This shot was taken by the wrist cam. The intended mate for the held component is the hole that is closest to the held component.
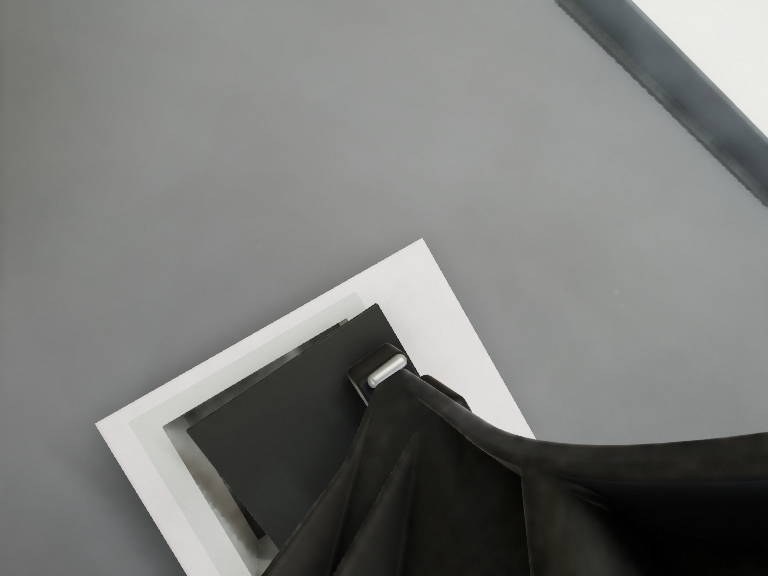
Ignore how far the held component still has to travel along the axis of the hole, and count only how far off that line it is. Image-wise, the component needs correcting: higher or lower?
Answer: Lower

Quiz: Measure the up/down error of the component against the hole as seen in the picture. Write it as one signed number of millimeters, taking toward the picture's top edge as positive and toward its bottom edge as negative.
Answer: +6 mm

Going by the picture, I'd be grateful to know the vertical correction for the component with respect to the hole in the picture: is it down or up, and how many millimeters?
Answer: Down, 6 mm

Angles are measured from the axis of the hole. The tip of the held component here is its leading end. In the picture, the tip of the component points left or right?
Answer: left

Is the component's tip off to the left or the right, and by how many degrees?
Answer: The left, 7°

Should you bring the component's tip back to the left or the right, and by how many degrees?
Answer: The right, 7°

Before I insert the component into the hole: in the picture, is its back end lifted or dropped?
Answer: Dropped

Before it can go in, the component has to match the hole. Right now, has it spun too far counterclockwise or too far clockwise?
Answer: counterclockwise

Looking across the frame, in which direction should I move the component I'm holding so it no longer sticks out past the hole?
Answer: To the left.

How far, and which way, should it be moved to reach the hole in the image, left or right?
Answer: 10 mm left

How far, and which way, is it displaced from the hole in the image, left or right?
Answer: 10 mm right
